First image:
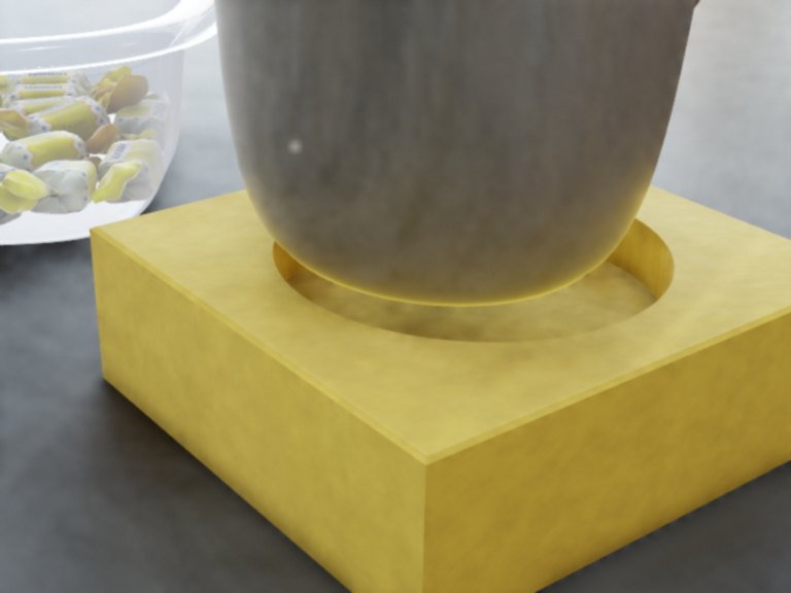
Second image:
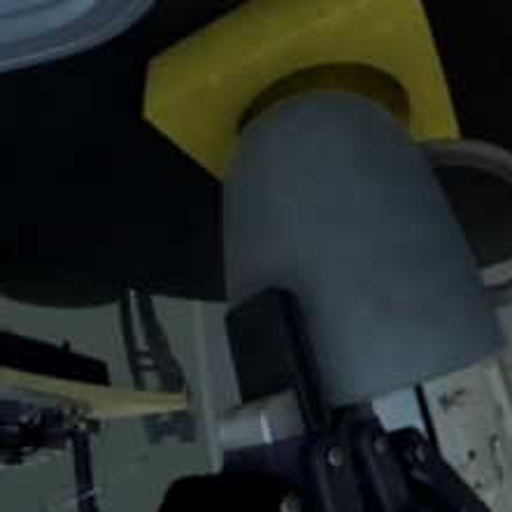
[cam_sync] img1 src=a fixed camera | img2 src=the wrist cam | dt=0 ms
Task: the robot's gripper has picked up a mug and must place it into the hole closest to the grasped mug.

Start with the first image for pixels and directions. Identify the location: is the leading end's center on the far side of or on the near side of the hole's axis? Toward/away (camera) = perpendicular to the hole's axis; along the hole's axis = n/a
near side
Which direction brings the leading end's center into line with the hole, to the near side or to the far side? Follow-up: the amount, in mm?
2 mm to the far side
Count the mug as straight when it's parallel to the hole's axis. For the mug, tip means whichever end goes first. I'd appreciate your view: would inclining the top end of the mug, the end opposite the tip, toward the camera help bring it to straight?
No
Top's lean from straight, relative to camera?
3° toward the camera.
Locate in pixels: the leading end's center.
(437,230)
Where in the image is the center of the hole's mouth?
(471,248)
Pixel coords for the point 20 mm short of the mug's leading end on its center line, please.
(444,135)
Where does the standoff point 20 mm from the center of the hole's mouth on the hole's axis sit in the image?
(476,154)
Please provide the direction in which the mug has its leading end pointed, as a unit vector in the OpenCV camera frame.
[-0.05, 0.88, 0.48]
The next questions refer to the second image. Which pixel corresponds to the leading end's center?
(312,142)
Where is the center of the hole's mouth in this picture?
(326,132)
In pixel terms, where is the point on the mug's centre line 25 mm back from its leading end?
(326,191)
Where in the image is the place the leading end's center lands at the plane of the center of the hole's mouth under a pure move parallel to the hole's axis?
(310,134)
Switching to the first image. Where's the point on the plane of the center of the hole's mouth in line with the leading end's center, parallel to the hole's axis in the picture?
(437,250)
